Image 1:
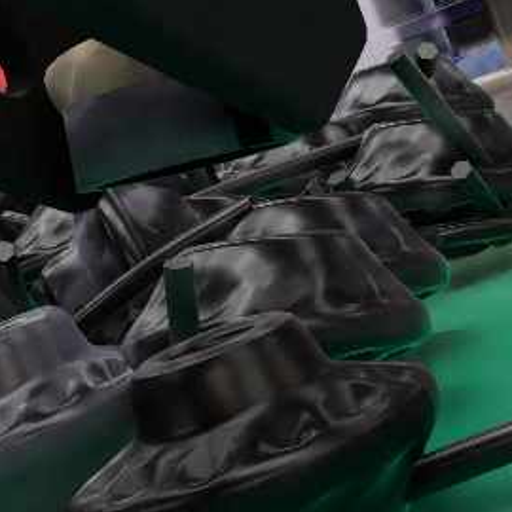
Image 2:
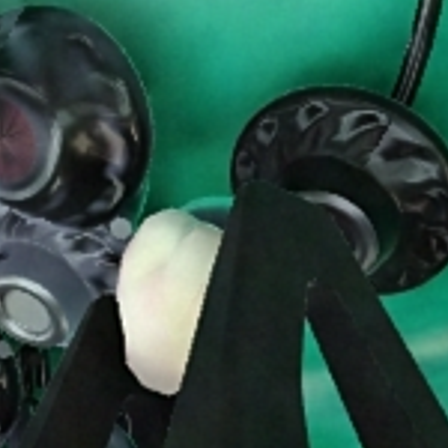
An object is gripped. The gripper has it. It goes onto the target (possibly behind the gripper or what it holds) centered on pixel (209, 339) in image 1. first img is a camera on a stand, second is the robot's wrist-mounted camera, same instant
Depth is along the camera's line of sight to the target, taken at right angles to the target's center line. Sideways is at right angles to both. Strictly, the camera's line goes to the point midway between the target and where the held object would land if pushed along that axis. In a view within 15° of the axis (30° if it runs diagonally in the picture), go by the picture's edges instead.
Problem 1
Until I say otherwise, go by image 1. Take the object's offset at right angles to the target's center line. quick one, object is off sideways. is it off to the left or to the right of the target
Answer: to the right
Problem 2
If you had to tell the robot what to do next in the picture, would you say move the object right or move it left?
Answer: I'd say move it left.
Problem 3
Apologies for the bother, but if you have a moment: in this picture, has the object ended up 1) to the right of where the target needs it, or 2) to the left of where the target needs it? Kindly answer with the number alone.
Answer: 1
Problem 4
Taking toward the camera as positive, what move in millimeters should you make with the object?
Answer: 7.3 mm
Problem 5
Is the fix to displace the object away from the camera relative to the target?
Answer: No
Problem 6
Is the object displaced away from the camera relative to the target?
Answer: Yes
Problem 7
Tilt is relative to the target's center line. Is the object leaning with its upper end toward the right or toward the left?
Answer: Its upper end is leaning toward the right.
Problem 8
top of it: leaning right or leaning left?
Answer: right
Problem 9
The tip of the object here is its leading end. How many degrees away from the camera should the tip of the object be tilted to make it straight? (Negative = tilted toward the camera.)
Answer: 5°
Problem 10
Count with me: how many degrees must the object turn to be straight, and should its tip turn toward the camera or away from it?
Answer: 5 degrees, away from the camera.
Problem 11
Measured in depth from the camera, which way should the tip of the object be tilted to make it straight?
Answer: Away from the camera
